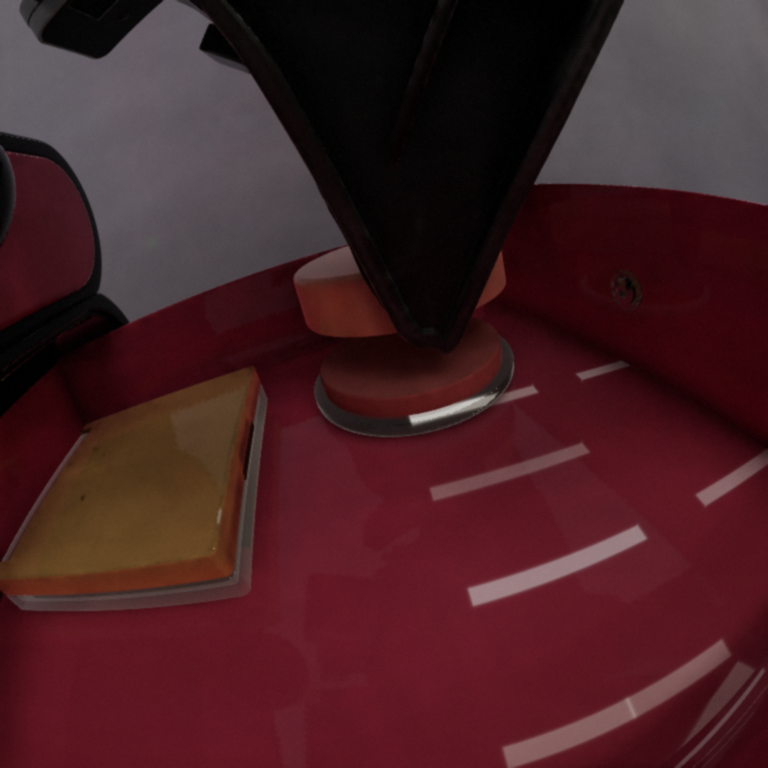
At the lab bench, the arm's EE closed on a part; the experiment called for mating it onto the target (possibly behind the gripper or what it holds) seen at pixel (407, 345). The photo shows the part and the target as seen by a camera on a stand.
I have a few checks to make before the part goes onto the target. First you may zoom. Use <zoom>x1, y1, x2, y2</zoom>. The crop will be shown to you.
<zoom>280, 210, 590, 520</zoom>
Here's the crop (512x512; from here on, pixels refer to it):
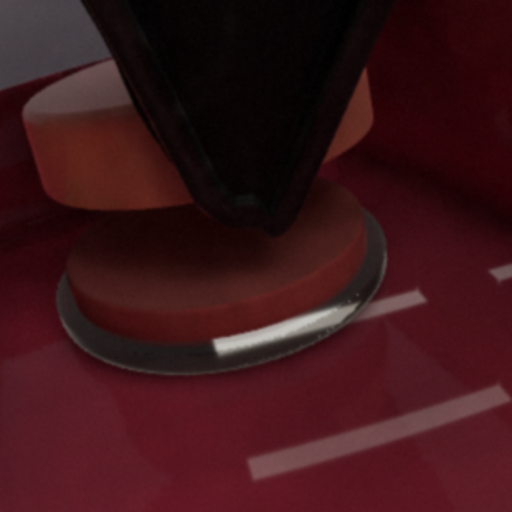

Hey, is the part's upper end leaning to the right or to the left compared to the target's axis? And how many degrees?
left, 0.9°

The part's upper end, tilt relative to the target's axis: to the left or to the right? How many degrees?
left, 0.9°

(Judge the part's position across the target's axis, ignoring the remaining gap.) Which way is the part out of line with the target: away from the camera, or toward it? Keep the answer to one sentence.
It is out of line away from the camera.

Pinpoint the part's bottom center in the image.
(205, 137)

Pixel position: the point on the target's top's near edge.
(225, 302)

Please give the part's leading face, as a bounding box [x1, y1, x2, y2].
[44, 89, 373, 211]

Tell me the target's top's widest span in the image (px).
306 px

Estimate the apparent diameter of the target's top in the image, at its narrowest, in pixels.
127 px

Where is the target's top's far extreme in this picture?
(201, 174)

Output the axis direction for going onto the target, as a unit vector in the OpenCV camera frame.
[0.22, 0.85, 0.48]

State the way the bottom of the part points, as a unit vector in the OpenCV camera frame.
[0.23, 0.84, 0.49]

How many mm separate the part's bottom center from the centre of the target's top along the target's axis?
12 mm

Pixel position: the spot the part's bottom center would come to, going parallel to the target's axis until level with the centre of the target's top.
(218, 199)

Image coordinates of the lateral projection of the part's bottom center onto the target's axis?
(196, 156)
